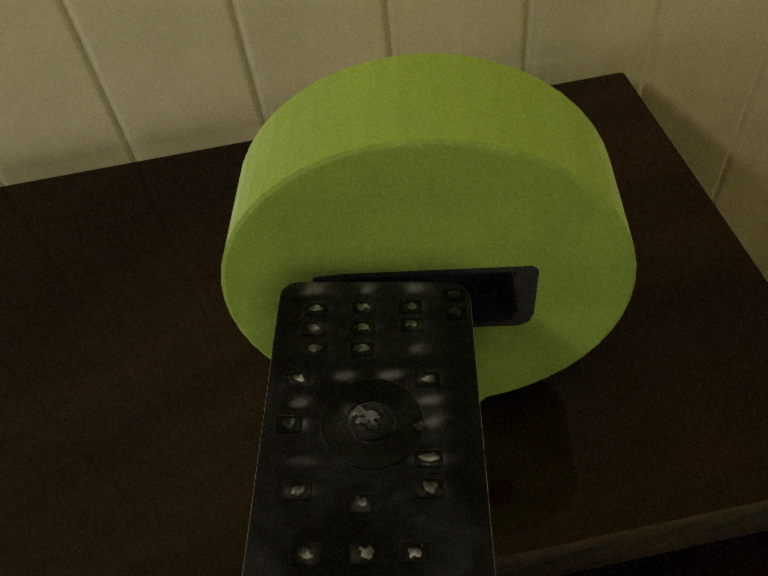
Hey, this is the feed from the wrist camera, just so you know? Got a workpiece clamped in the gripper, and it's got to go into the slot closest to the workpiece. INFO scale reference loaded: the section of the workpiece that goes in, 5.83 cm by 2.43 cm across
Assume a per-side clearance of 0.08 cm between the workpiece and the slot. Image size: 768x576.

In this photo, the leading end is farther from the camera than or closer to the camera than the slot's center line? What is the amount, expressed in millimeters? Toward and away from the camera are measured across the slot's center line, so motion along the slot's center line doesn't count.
Closer, 4.3 mm

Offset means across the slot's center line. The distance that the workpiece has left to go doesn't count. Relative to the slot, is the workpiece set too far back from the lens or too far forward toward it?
Too far forward toward the lens, 4.3 mm.

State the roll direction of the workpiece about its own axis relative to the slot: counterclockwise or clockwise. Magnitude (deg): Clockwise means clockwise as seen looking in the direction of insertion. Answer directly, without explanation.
Clockwise, 4 deg

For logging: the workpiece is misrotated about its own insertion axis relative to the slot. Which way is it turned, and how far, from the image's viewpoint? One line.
clockwise 4 degrees
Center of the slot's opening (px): (425, 301)
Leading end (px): (375, 302)
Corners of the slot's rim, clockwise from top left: (329, 279), (520, 271), (516, 321), (340, 328)
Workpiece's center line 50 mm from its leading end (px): (372, 443)
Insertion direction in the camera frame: [0.01, -0.77, 0.63]
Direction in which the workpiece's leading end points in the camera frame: [0.01, -0.76, 0.65]
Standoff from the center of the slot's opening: 4.1 mm
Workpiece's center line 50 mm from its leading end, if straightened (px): (371, 445)
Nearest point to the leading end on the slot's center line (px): (426, 311)
